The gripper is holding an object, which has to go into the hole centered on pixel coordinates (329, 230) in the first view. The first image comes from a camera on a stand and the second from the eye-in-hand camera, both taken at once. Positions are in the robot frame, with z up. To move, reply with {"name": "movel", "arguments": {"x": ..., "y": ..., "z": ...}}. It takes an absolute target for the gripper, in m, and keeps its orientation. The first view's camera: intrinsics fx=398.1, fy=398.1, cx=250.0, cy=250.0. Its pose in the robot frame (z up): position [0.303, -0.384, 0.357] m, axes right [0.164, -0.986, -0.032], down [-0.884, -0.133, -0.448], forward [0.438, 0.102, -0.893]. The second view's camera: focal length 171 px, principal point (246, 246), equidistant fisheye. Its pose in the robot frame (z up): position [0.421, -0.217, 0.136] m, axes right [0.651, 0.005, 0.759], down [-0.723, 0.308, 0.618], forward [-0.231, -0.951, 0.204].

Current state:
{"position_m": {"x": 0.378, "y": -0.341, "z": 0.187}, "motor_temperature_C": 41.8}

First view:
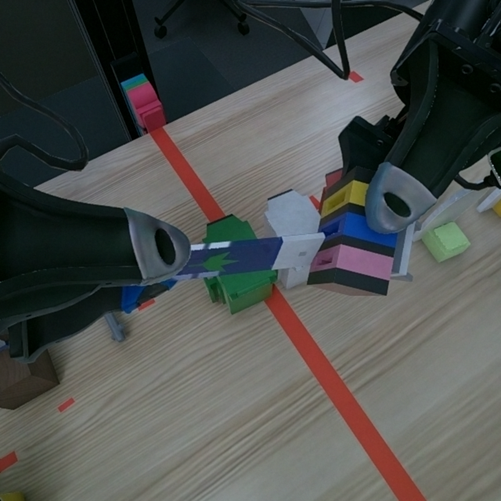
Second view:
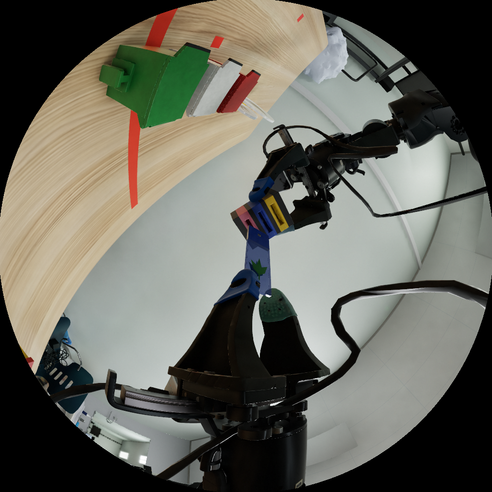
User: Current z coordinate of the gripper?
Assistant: 0.187 m
